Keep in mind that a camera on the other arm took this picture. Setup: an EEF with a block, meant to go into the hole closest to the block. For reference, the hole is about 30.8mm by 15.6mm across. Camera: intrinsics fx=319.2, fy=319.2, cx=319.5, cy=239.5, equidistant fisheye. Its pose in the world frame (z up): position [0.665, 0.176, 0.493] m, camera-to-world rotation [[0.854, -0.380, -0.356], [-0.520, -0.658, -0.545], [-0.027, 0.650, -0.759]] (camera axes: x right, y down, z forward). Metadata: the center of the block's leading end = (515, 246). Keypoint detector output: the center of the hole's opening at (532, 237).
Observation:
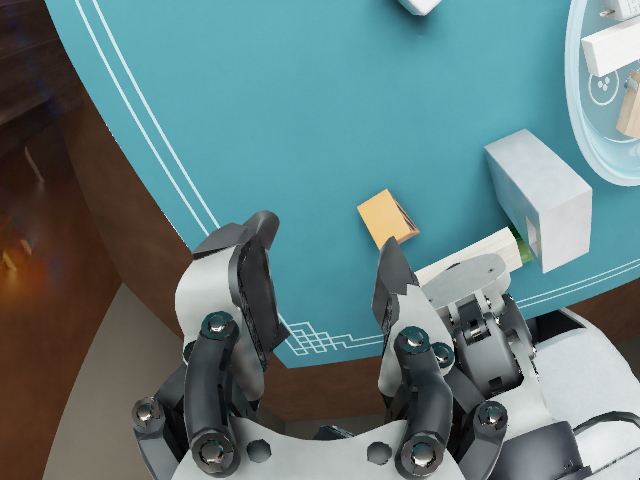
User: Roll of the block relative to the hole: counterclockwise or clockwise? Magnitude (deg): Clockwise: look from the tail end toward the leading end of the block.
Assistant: 0°
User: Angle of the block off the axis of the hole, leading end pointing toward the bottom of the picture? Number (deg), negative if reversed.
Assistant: -3
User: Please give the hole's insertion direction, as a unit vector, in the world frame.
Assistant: [1.00, 0.00, 0.00]
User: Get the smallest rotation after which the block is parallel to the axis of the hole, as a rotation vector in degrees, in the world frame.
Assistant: [0, 0, -5]
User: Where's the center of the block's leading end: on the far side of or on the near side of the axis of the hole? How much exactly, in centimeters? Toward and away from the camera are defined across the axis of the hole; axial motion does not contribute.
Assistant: Hard to tell from this view: somewhere between 0.5 cm to the near side and 0.8 cm to the far side. I'd look again from closer, or from another side.
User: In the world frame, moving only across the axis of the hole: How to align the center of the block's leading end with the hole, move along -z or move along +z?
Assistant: -z
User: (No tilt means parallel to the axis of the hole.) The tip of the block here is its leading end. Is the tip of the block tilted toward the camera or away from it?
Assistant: toward
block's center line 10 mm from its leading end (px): (503, 252)
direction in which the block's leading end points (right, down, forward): [0.81, -0.44, -0.40]
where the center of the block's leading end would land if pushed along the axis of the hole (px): (533, 238)
